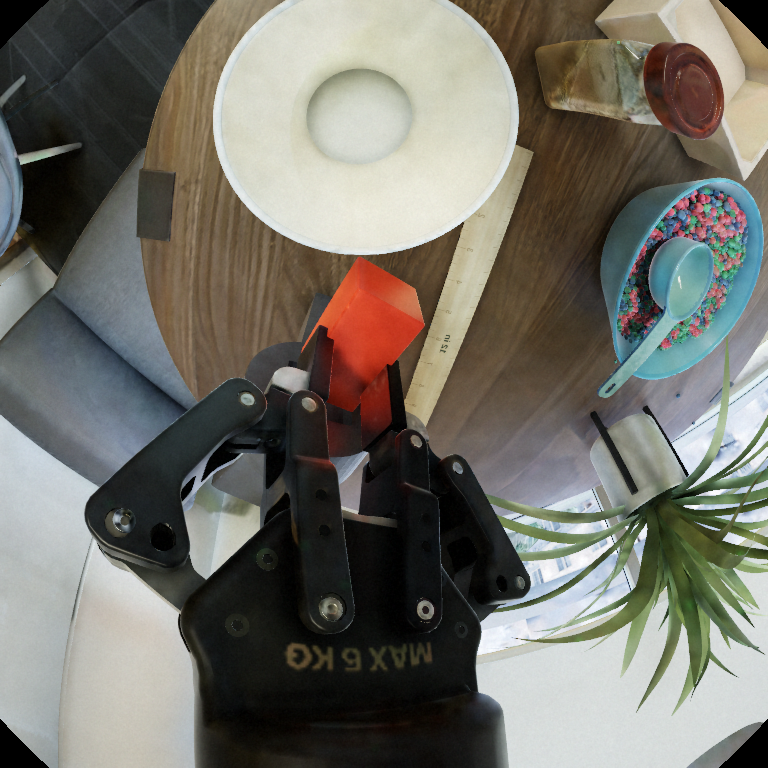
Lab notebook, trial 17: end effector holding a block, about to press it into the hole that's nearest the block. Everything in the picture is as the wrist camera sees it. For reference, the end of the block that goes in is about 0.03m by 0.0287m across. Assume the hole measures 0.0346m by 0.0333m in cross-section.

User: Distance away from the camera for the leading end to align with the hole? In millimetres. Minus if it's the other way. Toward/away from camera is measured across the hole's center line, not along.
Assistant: -0.2
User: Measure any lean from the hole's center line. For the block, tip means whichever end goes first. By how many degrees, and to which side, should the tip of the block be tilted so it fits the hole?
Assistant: 8° to the right
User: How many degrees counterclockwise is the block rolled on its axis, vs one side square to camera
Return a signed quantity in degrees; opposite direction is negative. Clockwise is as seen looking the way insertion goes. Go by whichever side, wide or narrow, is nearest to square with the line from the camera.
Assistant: 21
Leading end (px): (325, 380)
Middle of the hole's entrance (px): (318, 391)
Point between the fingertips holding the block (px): (348, 356)
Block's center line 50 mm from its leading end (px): (385, 302)
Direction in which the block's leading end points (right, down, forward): [-0.56, 0.61, 0.56]
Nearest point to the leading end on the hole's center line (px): (325, 379)
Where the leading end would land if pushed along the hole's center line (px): (319, 391)
